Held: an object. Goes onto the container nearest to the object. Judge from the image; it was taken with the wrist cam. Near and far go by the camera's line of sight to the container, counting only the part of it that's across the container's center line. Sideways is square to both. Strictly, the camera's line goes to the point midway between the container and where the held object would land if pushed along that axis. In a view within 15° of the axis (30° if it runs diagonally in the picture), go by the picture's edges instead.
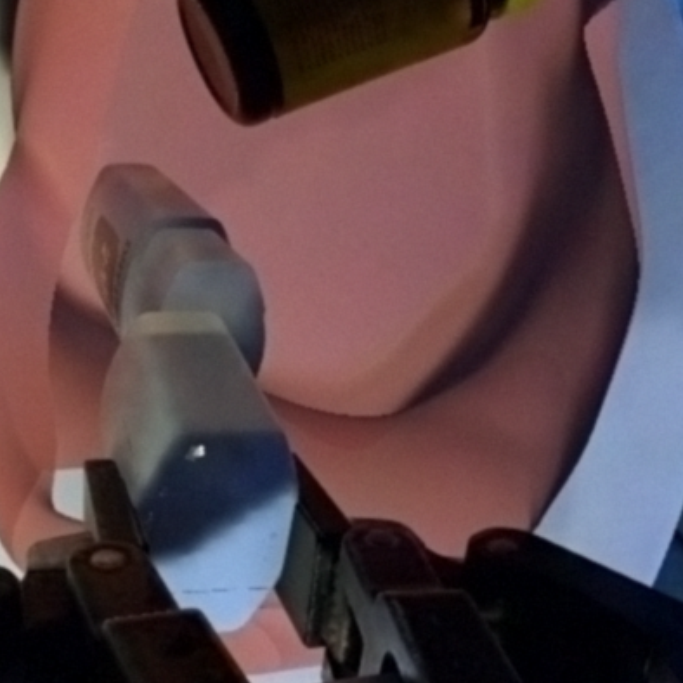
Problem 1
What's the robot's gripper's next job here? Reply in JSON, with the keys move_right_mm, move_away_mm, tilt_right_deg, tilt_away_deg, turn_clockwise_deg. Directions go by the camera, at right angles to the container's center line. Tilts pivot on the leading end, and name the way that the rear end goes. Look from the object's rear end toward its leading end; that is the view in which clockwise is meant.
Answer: {"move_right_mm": 14.0, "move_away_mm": -2.5, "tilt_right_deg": 5, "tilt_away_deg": -3, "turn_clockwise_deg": 0}
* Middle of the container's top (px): (209, 349)
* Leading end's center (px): (168, 408)
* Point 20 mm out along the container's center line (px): (236, 388)
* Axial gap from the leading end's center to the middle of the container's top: 8.7 mm
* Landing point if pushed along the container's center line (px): (160, 391)
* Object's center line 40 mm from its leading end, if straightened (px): (219, 511)
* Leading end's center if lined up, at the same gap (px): (220, 365)
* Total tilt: 6°
